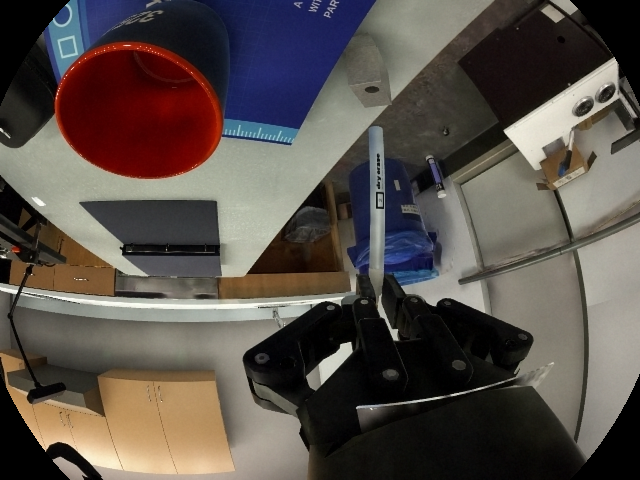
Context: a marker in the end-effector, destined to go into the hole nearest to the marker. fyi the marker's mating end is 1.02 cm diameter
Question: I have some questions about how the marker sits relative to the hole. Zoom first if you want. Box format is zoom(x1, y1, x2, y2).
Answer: zoom(300, 60, 430, 190)
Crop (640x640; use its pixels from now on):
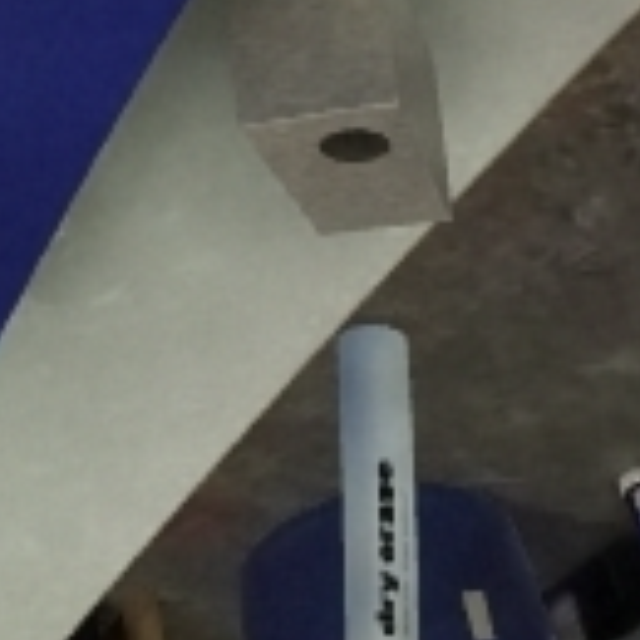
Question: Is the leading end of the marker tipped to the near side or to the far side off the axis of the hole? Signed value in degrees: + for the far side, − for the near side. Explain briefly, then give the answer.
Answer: If it were straight, the marker would be seen about 71° from end-on
It's seen about 66° from end-on
Its rear end leans 71 - 66 = 5° to the near side, so its leading end points to the far side
Answer: 5
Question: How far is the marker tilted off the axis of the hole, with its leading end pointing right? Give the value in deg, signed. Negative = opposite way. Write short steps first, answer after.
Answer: Leading end at [371, 337]
30 mm back along its center line: [379, 529]
If it were straight, that would be at [381, 533]
The difference has a component of 1.8 px left
At about 6.97 px/mm, that's 1.8 / 6.97 = 0.3 mm
Its rear end leans asin(0.3 / 30) = 1° that way, so its leading end points right
Answer: 1
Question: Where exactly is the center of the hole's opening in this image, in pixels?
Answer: [354, 146]
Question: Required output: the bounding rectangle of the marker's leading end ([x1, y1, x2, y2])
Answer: [337, 323, 406, 350]
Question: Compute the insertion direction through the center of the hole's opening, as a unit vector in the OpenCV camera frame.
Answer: [-0.02, -0.99, -0.12]
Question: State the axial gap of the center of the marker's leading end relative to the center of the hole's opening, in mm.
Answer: 33.7 mm
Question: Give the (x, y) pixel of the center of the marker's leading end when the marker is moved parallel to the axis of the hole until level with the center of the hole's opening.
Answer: [356, 141]
